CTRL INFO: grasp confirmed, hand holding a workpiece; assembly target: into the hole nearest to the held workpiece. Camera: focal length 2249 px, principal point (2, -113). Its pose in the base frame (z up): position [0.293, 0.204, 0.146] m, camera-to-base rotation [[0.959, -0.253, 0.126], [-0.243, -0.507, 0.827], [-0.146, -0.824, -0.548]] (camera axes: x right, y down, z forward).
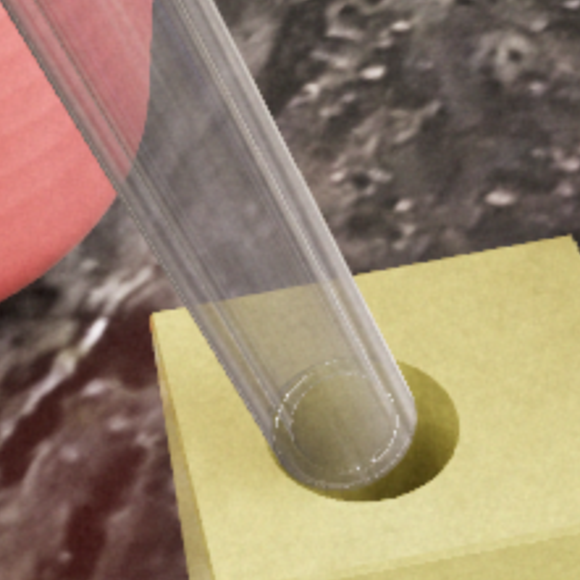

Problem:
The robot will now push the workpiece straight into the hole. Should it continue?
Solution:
No. Swing the workpiece's top 13° right and 12° away from the camera, pivoting on its leading end. Move the workpiece 1.1 mm right and 1.0 mm away from the camera. Then slide it straight in.
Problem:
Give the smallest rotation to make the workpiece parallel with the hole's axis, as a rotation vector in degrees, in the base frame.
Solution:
[-7, 16, 0]
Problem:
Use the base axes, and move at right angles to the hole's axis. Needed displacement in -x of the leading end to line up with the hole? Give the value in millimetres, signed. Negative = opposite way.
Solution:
-1.4
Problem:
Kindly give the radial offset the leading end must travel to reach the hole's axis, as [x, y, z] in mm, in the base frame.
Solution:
[1.4, 0.7, 0.0]
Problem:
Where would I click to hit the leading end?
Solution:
(343, 423)
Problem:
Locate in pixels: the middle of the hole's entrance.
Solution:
(361, 426)
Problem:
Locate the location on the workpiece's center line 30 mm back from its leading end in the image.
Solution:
(190, 148)
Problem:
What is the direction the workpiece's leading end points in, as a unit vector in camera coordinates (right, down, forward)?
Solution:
[0.37, 0.65, 0.66]
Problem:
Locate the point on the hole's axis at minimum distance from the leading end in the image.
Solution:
(359, 409)
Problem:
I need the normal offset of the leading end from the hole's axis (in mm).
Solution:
1.5 mm
